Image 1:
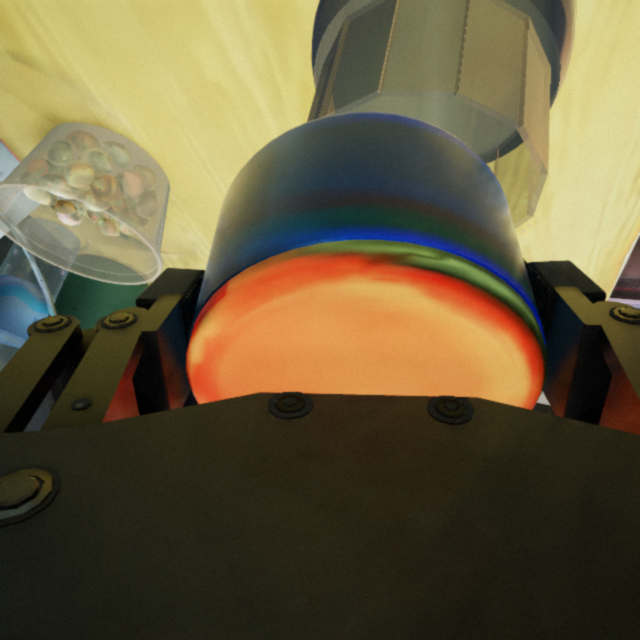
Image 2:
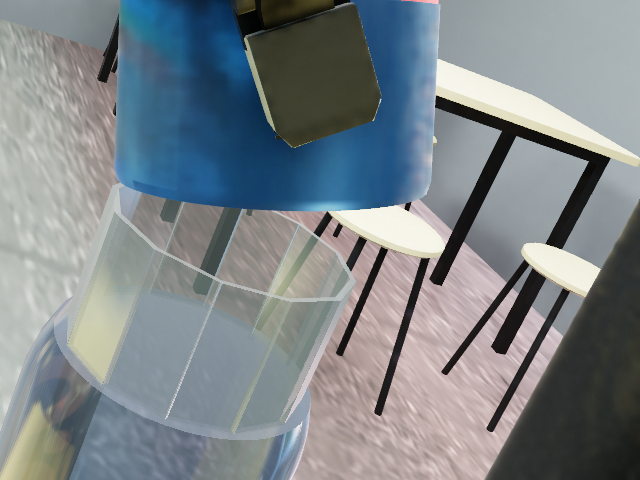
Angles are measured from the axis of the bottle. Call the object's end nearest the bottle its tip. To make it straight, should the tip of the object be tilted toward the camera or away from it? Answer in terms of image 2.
The tip should be tilted 5° away from the camera.
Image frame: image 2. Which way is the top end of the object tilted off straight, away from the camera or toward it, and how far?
Away from the camera, 5 degrees
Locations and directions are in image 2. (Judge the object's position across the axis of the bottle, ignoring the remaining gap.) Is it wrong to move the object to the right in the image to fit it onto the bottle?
Yes
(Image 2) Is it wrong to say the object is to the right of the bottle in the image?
No
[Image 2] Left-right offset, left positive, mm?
-2.8 mm
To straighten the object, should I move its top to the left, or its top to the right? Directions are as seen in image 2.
Top to the right
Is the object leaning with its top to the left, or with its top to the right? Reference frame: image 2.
Top to the left
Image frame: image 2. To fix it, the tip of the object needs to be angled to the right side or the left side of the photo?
It needs to be angled to the left side.
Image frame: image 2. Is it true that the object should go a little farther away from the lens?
Yes
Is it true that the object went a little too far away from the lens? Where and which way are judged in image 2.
No
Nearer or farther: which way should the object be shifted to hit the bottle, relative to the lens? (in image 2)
Farther
